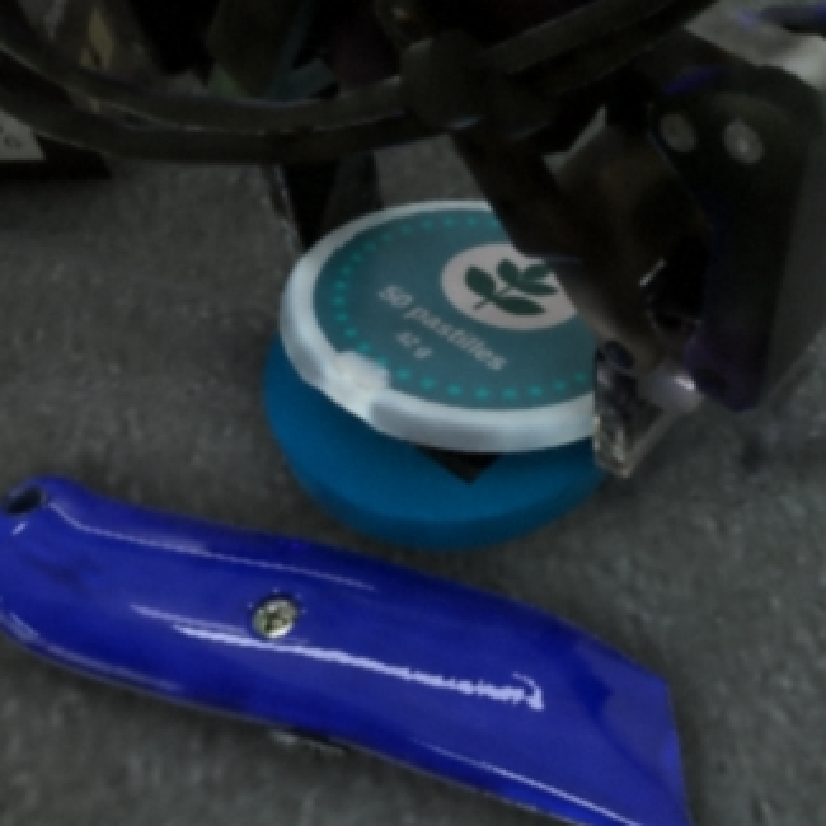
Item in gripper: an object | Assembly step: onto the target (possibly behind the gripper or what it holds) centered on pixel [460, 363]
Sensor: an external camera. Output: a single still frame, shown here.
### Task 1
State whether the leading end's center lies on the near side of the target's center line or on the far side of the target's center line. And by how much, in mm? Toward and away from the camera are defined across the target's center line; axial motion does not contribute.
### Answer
1 mm to the far side

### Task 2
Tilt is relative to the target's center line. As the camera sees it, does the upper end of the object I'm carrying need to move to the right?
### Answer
No

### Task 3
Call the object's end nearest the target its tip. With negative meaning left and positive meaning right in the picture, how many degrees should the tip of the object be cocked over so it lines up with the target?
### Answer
7°

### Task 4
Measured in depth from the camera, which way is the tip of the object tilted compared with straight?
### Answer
Toward the camera

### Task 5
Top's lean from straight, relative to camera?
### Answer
10° away from the camera.
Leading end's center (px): [487, 319]
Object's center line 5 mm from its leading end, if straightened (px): [486, 303]
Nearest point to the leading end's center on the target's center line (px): [457, 324]
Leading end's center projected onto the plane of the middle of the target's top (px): [489, 358]
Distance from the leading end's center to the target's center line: 6 mm
